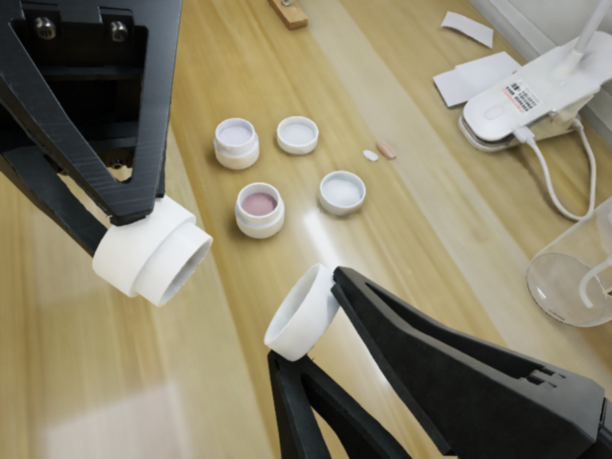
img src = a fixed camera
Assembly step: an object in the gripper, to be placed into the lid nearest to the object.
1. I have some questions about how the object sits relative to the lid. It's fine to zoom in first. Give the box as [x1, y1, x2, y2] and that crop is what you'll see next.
[40, 129, 370, 459]
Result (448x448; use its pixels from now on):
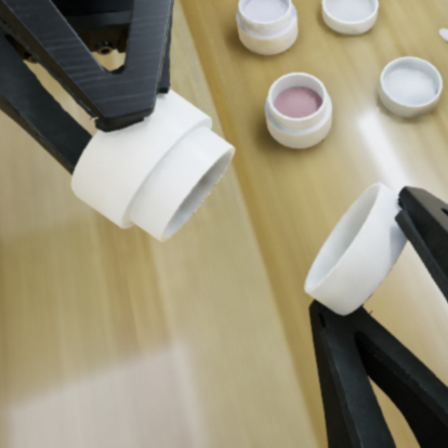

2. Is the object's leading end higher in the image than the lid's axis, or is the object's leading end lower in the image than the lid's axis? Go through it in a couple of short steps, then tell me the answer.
Leading end at [199, 194], lid at [342, 235]
Gap along the axis ≈ 35.4 mm
Pushed straight in, it lands at [314, 273]
Its miss has a component of 47.0 px down in the image
Scale that way ≈ 3.97 px/mm
Offset = 47.0 / 3.97 = 11.8 mm
Final answer: lower

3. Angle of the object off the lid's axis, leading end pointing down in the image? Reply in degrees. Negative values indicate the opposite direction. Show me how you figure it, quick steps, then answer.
Leading end at [199, 194]
20 mm back along its center line: [133, 147]
If it were straight, that would be at [131, 147]
The difference has a component of 0.9 px up in the image
At about 4.17 px/mm, that's 0.9 / 4.17 = 0.2 mm
Its tail end leans asin(0.2 / 20) = 1° that way, so its leading end points down in the image
Final answer: 1

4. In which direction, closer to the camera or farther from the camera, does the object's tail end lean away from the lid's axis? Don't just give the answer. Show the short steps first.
Leading end at [199, 194]
20 mm back along its center line: [133, 147]
If it were straight, that would be at [131, 147]
The difference has a component of 1.4 px farther from the camera
At about 0.86 px/mm, that's 1.4 / 0.86 = 1.6 mm
Its tail end leans asin(1.6 / 20) = 5° that way, so its leading end points closer to the camera
Final answer: farther

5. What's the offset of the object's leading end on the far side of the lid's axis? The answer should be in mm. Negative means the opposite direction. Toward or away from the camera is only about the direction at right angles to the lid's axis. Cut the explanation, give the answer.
2.4

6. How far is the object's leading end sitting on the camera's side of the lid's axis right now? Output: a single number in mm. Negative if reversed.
-2.4

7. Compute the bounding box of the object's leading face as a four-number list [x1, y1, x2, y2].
[160, 147, 235, 242]

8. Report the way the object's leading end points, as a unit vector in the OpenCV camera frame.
[0.81, 0.58, 0.02]

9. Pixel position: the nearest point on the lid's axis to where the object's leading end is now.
[228, 155]
